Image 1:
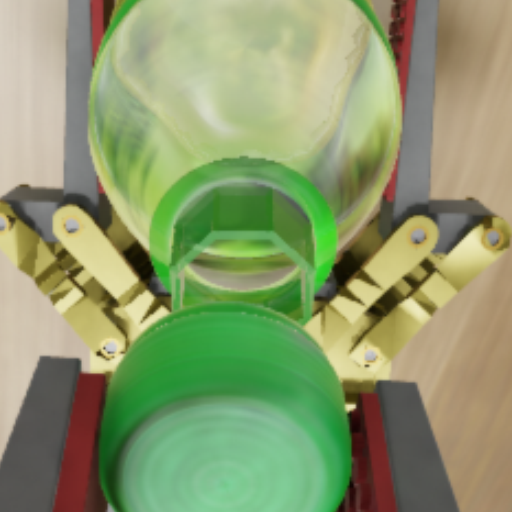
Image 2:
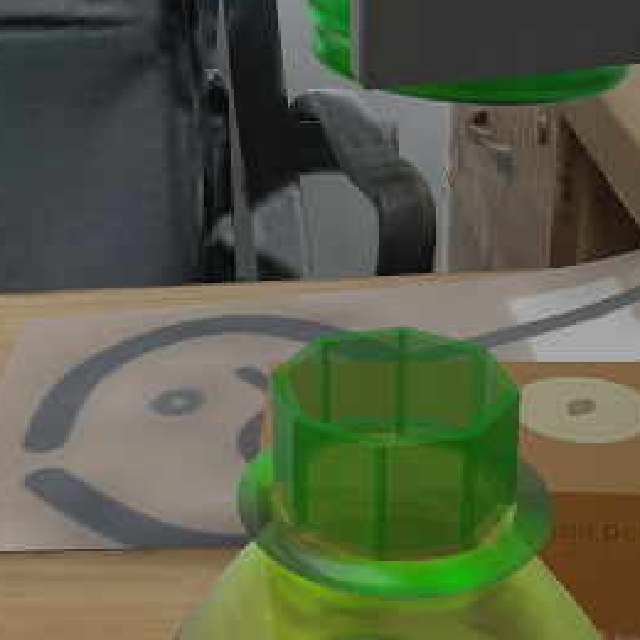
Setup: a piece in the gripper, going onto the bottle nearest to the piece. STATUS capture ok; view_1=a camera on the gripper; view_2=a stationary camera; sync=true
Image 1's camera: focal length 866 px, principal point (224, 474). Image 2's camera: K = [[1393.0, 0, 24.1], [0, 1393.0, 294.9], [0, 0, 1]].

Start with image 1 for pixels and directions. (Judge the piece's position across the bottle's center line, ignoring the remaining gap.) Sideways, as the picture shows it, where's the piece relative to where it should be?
Too far left

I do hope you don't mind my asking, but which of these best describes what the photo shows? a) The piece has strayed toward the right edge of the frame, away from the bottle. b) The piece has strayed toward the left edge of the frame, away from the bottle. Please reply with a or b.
b

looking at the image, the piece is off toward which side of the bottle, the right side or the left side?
the left side

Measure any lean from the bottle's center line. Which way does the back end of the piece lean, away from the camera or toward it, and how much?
Toward the camera, 6 degrees.

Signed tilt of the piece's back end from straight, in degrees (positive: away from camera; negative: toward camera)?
-6°

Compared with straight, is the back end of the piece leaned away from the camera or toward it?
Toward the camera

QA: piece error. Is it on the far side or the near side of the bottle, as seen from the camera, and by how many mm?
Near side, 7.2 mm
